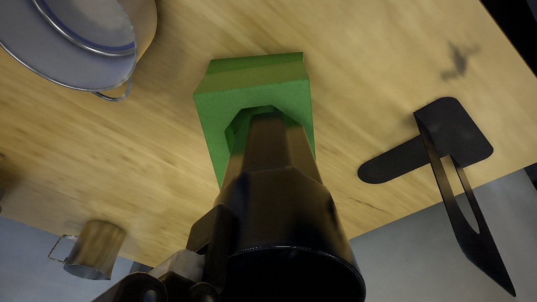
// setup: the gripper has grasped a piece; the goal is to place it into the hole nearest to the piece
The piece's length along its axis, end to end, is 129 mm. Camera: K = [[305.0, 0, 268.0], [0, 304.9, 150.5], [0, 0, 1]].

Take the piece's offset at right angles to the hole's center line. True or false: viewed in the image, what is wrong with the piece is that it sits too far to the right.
True

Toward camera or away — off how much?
6.6 mm toward the camera.

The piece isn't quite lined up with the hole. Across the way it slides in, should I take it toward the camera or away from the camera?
away

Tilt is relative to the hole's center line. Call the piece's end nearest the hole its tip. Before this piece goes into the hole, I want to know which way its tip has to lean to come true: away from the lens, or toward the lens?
Away from the lens

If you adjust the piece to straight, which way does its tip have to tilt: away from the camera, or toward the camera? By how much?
Away from the camera, 4 degrees
